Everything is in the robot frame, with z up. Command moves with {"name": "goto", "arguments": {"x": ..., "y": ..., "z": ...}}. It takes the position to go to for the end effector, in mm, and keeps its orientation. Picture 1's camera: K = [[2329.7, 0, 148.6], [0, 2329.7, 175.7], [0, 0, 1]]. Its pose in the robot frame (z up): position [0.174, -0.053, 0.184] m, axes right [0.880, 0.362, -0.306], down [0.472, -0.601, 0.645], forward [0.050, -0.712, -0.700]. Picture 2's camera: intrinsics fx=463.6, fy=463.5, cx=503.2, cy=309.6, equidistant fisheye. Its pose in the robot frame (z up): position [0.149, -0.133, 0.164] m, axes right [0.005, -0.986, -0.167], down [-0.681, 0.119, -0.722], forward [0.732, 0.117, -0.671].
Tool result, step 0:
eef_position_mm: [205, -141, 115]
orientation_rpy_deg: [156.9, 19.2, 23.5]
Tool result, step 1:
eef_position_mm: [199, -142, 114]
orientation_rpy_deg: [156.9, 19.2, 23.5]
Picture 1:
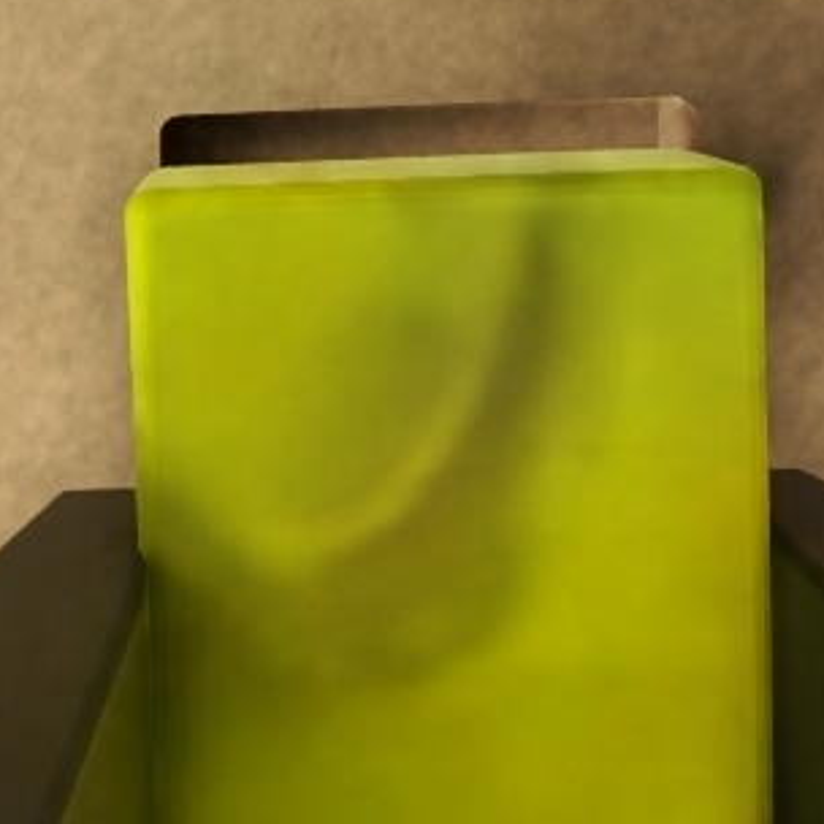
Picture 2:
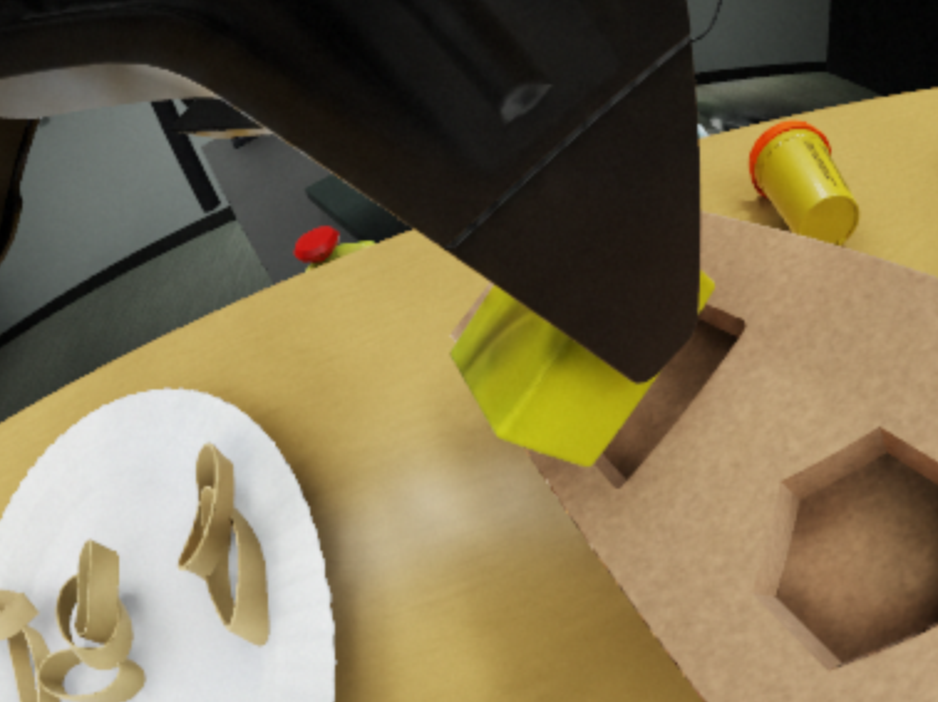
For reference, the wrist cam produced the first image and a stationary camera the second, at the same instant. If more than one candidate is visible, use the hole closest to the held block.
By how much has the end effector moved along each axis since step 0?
[-6, -1, -1]
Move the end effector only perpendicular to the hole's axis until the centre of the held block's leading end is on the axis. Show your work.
Now at [199, -142, 114]
Move by [1, 1, -1]
x: 199 + 1 = 200
y: -142 + 1 = -141
z: 114 - 1 = 113
Answer: {"name": "goto", "arguments": {"x": 200, "y": -141, "z": 113}}
